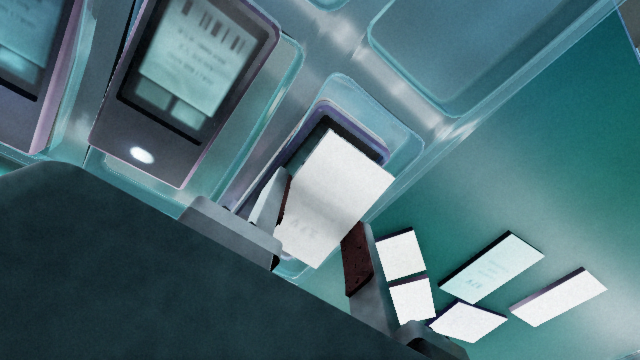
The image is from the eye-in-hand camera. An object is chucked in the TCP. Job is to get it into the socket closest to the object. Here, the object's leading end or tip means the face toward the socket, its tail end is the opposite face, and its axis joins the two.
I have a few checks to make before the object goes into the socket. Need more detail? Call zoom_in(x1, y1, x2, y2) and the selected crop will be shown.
zoom_in(260, 60, 500, 300)
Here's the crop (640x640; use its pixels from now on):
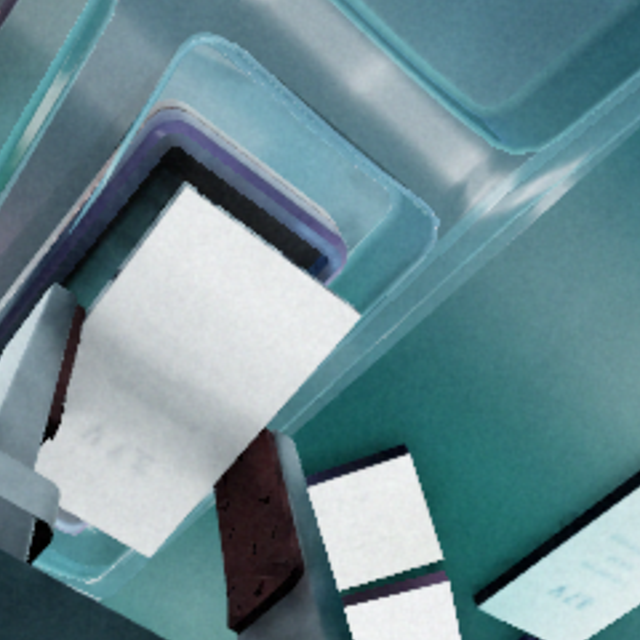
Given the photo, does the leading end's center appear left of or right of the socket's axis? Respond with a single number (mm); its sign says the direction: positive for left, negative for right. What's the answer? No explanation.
-1.2
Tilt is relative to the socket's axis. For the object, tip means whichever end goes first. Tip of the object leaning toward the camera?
No
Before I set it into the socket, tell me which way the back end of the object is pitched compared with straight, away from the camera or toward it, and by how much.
Toward the camera by 11.4°
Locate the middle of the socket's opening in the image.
[153, 320]
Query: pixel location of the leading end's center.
[164, 379]
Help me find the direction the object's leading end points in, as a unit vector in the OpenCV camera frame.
[-0.06, -0.36, 0.93]
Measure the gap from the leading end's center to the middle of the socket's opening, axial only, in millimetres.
21.6
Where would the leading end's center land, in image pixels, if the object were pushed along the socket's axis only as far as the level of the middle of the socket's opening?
[158, 320]
